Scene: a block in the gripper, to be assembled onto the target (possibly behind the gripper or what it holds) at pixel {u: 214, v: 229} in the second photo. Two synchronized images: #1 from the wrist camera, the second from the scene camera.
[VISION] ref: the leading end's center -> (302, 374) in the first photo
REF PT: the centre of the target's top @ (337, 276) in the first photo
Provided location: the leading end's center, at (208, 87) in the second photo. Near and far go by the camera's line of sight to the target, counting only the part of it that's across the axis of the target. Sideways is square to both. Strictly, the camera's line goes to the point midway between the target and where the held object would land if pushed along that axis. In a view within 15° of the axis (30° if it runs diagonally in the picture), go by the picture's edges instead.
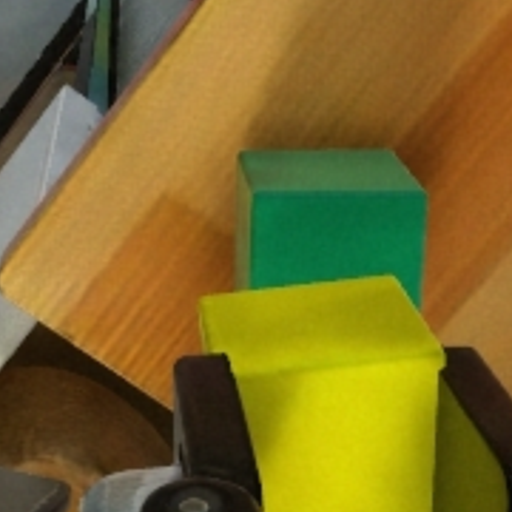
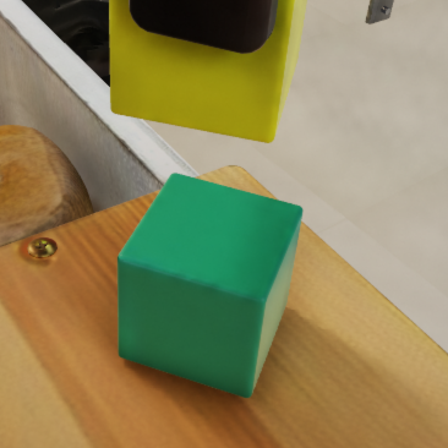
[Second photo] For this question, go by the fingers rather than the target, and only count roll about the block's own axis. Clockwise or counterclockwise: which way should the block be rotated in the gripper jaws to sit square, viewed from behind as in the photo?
Clockwise

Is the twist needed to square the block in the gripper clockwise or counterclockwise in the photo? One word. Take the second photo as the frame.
clockwise

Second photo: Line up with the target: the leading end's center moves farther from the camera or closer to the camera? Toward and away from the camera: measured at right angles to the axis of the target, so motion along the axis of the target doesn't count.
closer

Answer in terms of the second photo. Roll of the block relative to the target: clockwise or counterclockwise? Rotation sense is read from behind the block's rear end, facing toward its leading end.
counterclockwise

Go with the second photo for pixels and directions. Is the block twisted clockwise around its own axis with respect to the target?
no
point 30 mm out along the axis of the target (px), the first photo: (371, 347)
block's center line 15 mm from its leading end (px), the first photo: (319, 419)
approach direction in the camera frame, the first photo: [-0.01, -0.29, 0.96]
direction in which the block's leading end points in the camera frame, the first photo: [-0.02, -0.28, 0.96]
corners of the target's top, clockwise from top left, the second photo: (172, 169), (304, 204), (264, 300), (116, 256)
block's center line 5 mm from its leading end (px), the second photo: (210, 64)
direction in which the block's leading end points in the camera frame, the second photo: [-0.06, 0.77, 0.64]
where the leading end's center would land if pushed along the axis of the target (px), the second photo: (200, 194)
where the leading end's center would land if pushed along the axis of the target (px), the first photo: (281, 310)

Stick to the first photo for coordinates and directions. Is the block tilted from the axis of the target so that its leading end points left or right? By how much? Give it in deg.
1° left
